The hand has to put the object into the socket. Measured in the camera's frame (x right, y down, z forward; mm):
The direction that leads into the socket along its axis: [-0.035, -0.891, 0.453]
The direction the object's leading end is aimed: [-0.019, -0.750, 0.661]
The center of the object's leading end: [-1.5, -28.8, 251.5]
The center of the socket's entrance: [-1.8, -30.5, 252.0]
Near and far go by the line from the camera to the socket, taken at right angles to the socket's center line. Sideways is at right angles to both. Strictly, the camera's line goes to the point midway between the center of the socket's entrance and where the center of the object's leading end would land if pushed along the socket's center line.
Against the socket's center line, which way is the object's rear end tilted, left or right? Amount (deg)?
left, 0.6°

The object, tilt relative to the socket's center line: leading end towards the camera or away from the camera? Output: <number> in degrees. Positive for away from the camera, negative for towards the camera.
14.4

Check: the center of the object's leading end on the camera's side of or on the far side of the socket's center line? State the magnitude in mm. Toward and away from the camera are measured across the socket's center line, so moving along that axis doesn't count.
0 mm
